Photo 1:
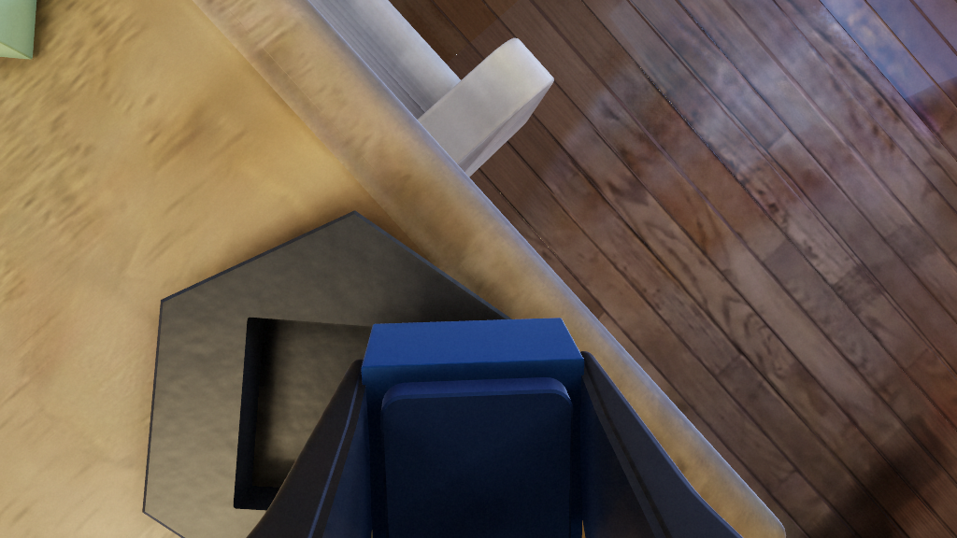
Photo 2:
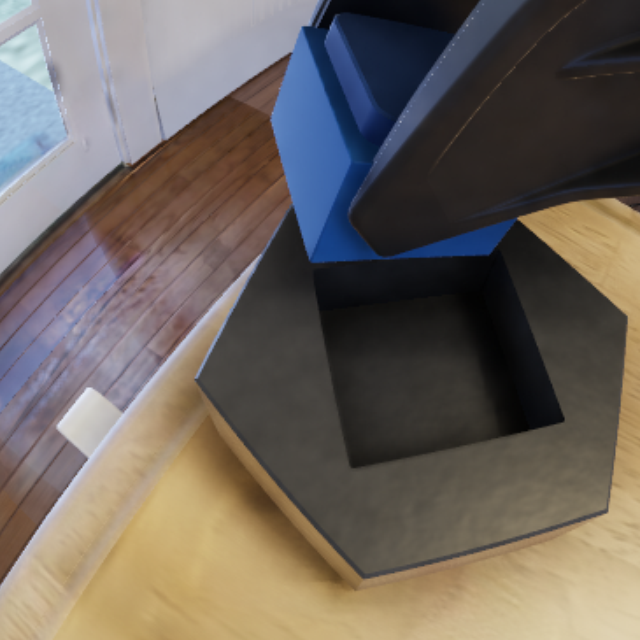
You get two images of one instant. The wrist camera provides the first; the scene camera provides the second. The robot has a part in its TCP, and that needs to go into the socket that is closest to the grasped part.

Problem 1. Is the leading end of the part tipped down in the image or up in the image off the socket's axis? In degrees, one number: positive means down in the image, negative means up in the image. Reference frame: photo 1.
-14
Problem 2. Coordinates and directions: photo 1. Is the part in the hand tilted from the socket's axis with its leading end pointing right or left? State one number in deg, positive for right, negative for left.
0
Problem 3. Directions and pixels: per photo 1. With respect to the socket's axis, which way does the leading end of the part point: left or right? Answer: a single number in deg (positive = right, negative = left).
0
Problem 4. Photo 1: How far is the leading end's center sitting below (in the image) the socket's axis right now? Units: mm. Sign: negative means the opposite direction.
-4.5
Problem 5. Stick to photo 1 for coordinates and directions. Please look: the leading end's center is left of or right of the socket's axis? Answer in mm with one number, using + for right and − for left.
24.8
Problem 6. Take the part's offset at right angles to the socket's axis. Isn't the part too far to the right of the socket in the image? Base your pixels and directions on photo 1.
Yes
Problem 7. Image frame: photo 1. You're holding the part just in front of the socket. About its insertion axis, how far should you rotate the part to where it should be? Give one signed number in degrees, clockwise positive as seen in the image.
+7°
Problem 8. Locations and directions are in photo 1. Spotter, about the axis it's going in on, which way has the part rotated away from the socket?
Counterclockwise
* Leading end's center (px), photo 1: (470, 407)
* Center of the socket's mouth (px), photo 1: (336, 419)
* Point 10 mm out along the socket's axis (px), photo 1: (329, 430)
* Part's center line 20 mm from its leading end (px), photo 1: (477, 466)
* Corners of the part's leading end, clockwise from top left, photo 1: (372, 323), (563, 317), (560, 485), (381, 494)
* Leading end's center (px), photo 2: (377, 184)
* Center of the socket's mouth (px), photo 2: (434, 344)
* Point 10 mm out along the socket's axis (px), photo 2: (446, 313)
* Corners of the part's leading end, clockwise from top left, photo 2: (269, 118), (425, 130), (490, 256), (309, 263)
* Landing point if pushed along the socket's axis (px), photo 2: (369, 235)
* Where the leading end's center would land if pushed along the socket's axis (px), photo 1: (466, 394)
